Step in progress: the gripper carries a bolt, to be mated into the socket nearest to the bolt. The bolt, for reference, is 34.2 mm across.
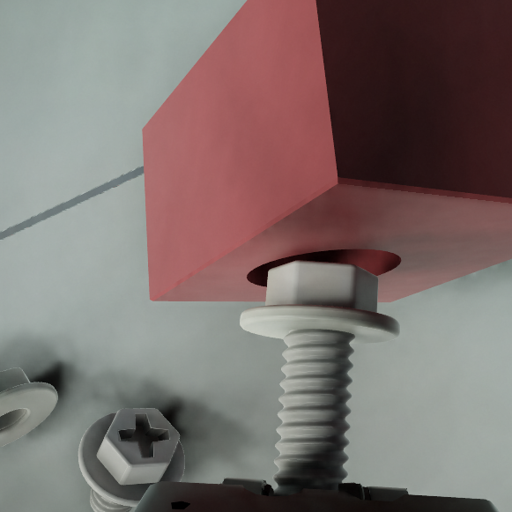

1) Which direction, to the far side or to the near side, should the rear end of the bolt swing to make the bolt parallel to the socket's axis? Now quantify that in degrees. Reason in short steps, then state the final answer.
If it were straight, the bolt would be seen about 77° from end-on
It's seen about 77° from end-on
Its rear end leans 77 - 77 = 0°
Final answer: 0°
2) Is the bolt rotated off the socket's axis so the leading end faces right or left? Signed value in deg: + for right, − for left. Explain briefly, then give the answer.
Leading end at (323, 270)
30 mm back along its center line: (314, 411)
If it were straight, that would be at (339, 411)
The difference has a component of 25.2 px left
At about 4.84 px/mm, that's 25.2 / 4.84 = 5.2 mm
Its rear end leans asin(5.2 / 30) = 10° that way, so its leading end points right
Final answer: 10
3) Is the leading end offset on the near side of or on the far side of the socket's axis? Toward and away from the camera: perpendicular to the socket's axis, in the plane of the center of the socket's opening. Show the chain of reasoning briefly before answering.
Leading end at (323, 270), socket at (324, 270)
Gap along the axis ≈ 2.1 mm
Pushed straight in, it lands at (322, 261)
Its miss has a component of 9.4 px to the near side
Scale that way ≈ 1.03 px/mm
Offset = 9.4 / 1.03 = 9.1 mm
Final answer: Near side
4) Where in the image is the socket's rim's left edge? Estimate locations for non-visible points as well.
(247, 279)
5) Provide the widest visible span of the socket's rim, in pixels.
155
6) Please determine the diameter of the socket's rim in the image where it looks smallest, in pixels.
35
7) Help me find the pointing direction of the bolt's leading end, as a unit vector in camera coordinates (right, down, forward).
[0.06, -0.96, 0.27]
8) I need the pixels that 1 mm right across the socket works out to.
4.3
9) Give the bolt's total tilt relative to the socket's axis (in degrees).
10
